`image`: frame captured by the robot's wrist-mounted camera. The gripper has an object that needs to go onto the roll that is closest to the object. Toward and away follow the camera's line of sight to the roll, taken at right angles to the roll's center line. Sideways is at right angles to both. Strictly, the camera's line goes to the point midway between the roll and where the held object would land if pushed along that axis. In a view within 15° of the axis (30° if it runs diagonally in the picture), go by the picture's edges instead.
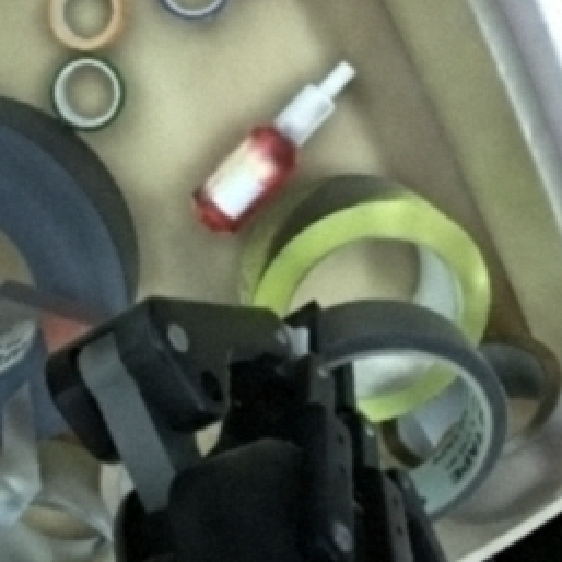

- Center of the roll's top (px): (375, 321)
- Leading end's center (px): (366, 410)
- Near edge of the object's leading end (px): (311, 312)
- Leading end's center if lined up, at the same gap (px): (408, 374)
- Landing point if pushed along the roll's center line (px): (340, 354)

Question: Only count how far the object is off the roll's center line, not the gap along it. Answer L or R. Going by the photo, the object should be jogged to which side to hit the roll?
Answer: R

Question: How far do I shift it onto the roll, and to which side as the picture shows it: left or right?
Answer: 19.9 mm to the right

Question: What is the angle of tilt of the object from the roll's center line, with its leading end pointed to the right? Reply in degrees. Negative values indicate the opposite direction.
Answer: +4

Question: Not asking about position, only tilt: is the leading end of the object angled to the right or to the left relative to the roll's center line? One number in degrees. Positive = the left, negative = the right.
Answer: -4

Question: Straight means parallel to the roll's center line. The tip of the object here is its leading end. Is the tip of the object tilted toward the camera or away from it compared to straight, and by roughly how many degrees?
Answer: Away from the camera, 3°

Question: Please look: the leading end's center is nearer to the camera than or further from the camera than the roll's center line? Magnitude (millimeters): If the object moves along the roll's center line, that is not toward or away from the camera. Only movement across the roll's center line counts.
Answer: Further, 6.4 mm

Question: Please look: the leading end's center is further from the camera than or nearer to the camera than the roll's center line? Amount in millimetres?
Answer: Further, 6.4 mm
